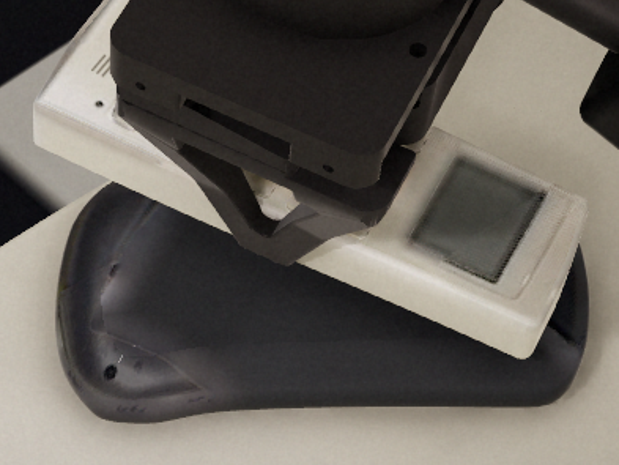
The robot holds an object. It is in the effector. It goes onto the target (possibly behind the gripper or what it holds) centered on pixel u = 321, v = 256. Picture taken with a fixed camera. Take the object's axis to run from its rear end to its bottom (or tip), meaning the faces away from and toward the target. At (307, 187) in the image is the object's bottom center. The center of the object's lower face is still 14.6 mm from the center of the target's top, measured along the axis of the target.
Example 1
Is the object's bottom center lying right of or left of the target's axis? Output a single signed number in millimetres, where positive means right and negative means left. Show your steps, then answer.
Bottom at (307, 187), target at (321, 256)
Gap along the axis ≈ 14.6 mm
Pushed straight on, it lands at (306, 223)
Its miss has a component of 16.1 px left
Scale that way ≈ 3.83 px/mm
Offset = 16.1 / 3.83 = 4.2 mm
Answer: -4.2
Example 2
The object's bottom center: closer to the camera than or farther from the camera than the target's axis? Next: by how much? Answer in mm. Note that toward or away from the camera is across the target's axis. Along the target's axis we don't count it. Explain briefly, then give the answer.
Bottom at (307, 187), target at (321, 256)
Gap along the axis ≈ 14.6 mm
Pushed straight on, it lands at (306, 223)
Its miss has a component of 32.3 px farther from the camera
Scale that way ≈ 2.99 px/mm
Offset = 32.3 / 2.99 = 10.8 mm
Answer: farther, 10.8 mm
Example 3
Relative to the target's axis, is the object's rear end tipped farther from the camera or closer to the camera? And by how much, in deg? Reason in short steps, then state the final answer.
Bottom at (307, 187)
10 mm back along its center line: (311, 167)
If it were straight, that would be at (308, 162)
The difference has a component of 4.4 px closer to the camera
At about 2.98 px/mm, that's 4.4 / 2.98 = 1.5 mm
Its rear end leans asin(1.5 / 10) = 9° that way, so its bottom points farther from the camera
Answer: closer, 9°
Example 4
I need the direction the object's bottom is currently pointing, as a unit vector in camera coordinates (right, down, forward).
[-0.02, 0.55, 0.84]
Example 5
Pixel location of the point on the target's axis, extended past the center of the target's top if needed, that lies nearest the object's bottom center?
(322, 220)
